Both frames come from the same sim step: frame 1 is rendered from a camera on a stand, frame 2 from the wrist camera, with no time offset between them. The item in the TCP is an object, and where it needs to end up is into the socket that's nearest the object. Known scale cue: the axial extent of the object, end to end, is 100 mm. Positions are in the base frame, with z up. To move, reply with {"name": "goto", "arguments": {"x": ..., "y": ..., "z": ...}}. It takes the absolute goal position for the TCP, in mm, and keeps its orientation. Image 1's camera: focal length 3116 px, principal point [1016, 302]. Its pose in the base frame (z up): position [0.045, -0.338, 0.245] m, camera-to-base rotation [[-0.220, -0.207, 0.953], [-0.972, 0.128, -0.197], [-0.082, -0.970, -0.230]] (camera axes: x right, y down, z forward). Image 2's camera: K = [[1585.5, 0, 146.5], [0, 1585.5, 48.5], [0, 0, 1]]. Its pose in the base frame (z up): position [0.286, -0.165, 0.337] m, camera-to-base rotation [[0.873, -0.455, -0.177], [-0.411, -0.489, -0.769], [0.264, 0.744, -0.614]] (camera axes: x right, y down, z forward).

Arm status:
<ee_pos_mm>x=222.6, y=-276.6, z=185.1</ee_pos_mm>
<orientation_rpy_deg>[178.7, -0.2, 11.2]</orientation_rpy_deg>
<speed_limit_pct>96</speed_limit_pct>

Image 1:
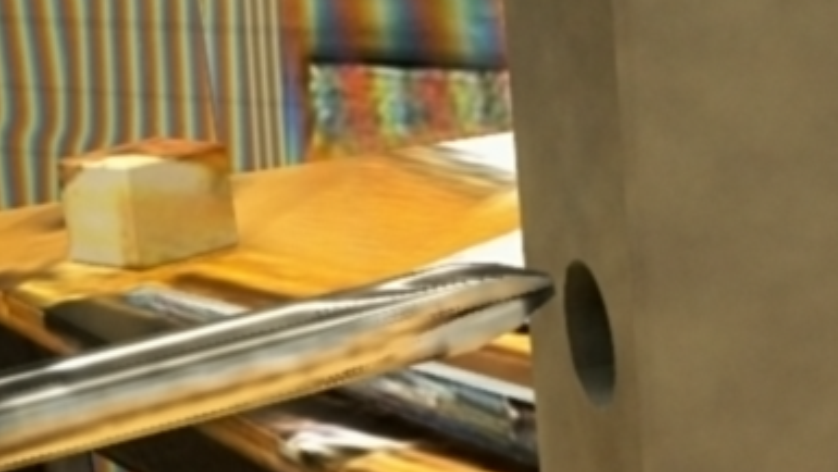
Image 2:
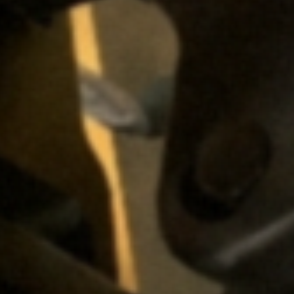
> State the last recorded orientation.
[178.7, -0.2, 11.2]
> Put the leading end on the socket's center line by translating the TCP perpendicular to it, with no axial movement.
{"name": "goto", "arguments": {"x": 224.4, "y": -276.2, "z": 180.9}}
